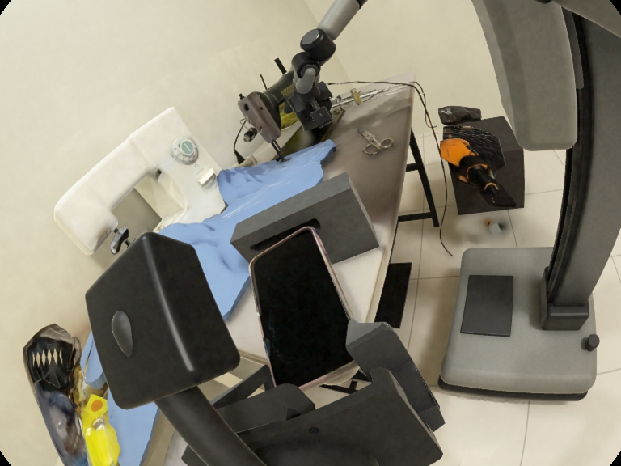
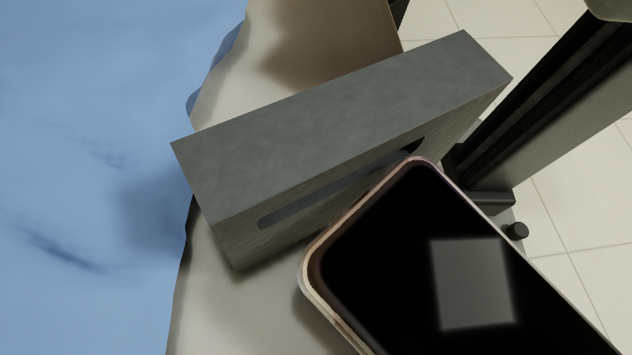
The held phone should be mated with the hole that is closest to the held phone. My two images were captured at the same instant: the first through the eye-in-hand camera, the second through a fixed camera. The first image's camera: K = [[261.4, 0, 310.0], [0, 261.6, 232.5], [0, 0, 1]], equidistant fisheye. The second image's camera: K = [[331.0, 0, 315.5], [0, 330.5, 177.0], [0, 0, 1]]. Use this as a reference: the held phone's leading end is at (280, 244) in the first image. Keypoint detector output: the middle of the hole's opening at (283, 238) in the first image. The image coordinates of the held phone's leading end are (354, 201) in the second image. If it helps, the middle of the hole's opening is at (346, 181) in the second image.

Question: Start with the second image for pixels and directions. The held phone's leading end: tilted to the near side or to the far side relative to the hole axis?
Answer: Near side
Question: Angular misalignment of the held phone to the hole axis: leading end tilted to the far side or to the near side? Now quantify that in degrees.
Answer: Near side, 12°
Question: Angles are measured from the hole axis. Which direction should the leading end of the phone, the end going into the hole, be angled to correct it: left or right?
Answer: right
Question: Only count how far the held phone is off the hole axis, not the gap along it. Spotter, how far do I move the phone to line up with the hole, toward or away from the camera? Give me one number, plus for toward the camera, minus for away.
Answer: -2.0 mm
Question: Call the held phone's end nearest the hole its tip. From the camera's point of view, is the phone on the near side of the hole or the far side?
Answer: The near side.
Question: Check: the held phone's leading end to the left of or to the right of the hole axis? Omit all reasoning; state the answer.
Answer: Left
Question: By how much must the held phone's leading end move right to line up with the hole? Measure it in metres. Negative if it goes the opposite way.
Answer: 0.0021
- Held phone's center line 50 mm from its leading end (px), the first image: (290, 279)
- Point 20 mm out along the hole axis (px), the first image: (282, 250)
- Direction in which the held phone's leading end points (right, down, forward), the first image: [-0.26, -0.60, 0.76]
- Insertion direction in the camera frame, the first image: [0.01, -0.62, 0.78]
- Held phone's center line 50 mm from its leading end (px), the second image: (440, 292)
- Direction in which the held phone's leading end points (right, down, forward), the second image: [-0.68, -0.72, 0.14]
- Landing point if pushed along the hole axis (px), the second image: (341, 183)
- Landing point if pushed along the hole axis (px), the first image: (281, 238)
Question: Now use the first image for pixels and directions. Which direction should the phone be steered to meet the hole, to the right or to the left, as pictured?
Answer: It should be steered to the right.
